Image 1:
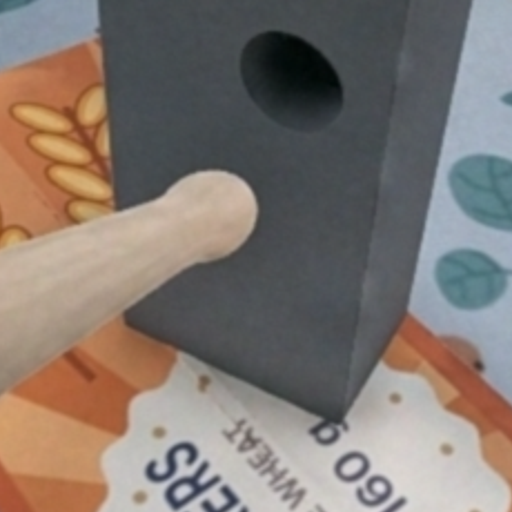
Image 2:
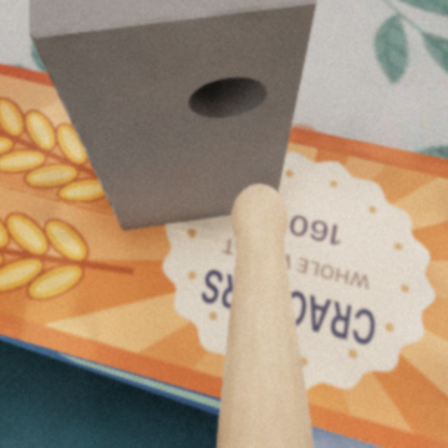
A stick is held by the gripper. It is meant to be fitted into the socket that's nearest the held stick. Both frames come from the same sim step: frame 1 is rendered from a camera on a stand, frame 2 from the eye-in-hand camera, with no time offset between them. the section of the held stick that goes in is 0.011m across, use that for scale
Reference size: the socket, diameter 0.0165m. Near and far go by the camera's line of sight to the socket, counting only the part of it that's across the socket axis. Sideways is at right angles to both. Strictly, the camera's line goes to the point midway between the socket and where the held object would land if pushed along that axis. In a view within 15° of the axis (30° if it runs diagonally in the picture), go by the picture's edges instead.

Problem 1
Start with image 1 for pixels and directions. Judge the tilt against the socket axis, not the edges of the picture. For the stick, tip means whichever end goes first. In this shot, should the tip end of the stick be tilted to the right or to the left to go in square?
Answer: It should be tilted to the left.
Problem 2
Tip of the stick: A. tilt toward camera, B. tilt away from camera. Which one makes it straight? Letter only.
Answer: A
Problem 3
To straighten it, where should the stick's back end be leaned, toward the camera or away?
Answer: It should be leaned away from the camera.
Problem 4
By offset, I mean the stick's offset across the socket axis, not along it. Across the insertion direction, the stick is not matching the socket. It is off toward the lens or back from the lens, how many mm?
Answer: Back from the lens, 3 mm.
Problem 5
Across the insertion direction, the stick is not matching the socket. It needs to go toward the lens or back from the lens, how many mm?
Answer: Toward the lens, 3 mm.
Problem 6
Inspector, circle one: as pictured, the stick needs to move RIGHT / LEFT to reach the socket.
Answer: Left
